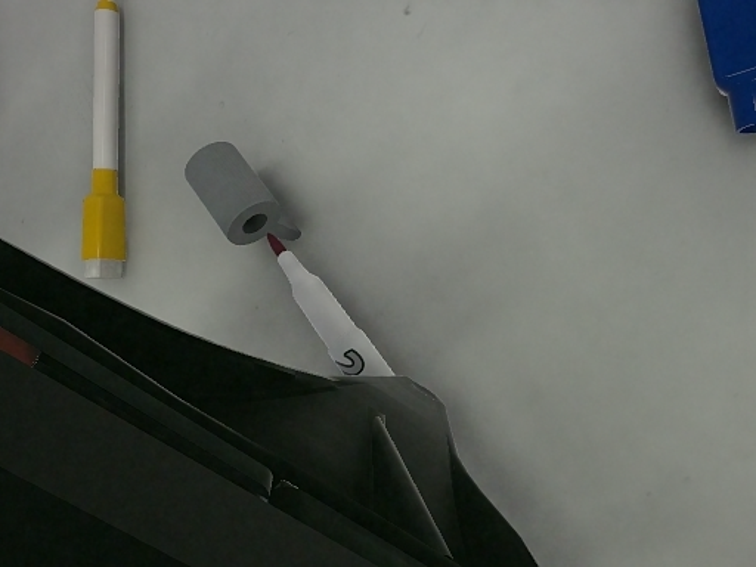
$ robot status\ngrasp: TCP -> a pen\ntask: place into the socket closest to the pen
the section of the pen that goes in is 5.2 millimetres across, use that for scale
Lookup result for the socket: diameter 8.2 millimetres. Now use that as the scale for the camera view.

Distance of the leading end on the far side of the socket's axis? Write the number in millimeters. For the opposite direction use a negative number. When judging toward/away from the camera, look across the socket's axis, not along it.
-5
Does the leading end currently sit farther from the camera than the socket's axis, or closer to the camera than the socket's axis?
Closer
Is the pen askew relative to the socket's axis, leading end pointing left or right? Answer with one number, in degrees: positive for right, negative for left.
1
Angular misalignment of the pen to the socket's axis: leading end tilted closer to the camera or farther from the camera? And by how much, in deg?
0°
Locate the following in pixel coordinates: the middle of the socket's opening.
[254, 223]
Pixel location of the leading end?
[267, 232]
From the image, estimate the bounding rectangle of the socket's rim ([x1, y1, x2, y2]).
[242, 213, 267, 233]
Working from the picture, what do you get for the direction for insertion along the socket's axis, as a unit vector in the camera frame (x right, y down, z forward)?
[-0.57, -0.72, 0.39]
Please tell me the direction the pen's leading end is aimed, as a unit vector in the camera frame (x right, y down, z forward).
[-0.56, -0.73, 0.39]
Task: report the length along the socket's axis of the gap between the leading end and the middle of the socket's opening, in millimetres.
8 mm
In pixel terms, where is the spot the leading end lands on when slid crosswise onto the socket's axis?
[268, 243]
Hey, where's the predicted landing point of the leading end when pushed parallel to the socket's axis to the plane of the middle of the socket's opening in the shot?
[252, 213]
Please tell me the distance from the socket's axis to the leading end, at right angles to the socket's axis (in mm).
5 mm
